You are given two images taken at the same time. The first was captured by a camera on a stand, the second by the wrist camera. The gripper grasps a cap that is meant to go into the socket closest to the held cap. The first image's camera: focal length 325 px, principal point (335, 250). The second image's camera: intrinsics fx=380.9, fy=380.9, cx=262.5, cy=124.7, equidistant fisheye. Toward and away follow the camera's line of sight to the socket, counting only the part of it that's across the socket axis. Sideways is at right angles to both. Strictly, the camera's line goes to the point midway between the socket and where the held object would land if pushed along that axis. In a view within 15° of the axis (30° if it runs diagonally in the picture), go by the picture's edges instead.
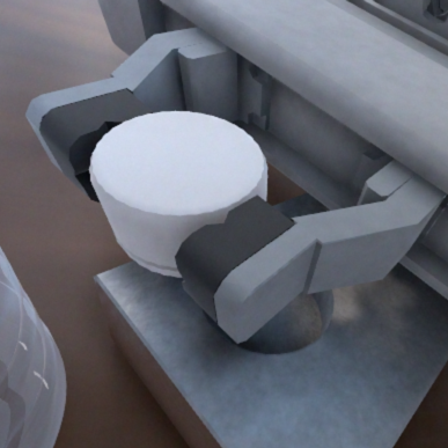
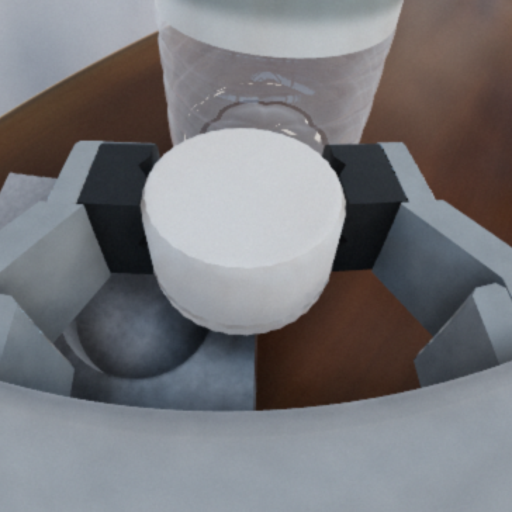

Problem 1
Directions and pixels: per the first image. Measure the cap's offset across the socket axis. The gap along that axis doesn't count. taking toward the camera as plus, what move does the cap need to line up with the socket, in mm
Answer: +10 mm
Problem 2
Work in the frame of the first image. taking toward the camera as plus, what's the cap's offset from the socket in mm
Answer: -10 mm
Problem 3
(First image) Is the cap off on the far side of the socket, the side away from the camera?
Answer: Yes
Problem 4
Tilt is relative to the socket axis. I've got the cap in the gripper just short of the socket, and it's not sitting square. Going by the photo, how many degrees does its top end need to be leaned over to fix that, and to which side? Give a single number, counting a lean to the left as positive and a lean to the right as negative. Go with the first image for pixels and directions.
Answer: -6°
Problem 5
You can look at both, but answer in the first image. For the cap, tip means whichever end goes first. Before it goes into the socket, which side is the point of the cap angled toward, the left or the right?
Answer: It's angled toward the right.
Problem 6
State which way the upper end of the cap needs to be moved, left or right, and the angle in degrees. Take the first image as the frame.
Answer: Right, 6 degrees
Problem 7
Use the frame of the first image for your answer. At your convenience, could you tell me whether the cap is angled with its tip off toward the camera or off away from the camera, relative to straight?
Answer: Away
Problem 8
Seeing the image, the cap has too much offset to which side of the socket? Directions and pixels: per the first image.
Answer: The left
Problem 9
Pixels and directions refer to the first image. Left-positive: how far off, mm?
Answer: 20 mm
